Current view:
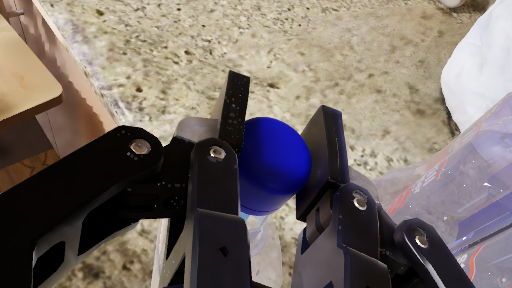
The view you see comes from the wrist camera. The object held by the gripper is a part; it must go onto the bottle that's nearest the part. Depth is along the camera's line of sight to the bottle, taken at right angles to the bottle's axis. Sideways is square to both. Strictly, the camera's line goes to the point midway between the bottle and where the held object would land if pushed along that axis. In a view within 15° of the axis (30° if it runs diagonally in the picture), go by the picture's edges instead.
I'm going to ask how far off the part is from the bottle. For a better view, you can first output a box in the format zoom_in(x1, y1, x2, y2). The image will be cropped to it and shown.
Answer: zoom_in(150, 110, 310, 270)
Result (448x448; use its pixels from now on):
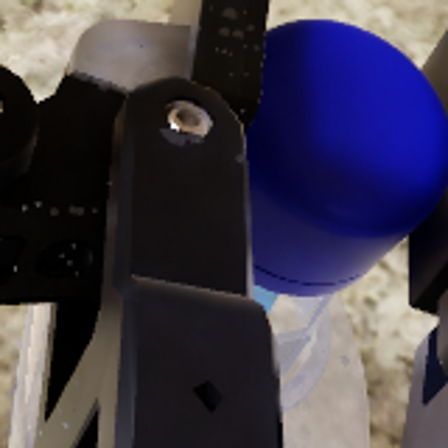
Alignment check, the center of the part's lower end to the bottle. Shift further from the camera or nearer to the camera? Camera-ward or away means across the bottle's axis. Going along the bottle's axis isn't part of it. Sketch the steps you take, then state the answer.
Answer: Bottom at (286, 191), bottle at (260, 272)
Gap along the axis ≈ 25.6 mm
Pushed straight on, it lands at (245, 274)
Its miss has a component of 8.7 px nearer to the camera
Scale that way ≈ 6.09 px/mm
Offset = 8.7 / 6.09 = 1.4 mm
=> further
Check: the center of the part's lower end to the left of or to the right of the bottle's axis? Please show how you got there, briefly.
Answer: Bottom at (286, 191), bottle at (260, 272)
Gap along the axis ≈ 25.6 mm
Pushed straight on, it lands at (245, 274)
Its miss has a component of 13.1 px to the left
Scale that way ≈ 6.78 px/mm
Offset = 13.1 / 6.78 = 1.9 mm
=> left
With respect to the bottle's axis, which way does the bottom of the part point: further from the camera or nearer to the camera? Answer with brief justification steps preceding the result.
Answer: If it were straight, the part would be seen about 32° from end-on
It's seen about 36° from end-on
Its top leans 36 - 32 = 4° further from the camera, so its bottom points nearer to the camera
=> nearer
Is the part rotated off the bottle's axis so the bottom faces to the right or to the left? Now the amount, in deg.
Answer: left, 7 degrees
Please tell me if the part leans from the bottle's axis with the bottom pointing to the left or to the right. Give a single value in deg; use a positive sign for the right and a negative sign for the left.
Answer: -7
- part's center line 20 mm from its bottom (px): (351, 111)
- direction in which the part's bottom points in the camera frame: [-0.38, 0.53, 0.76]
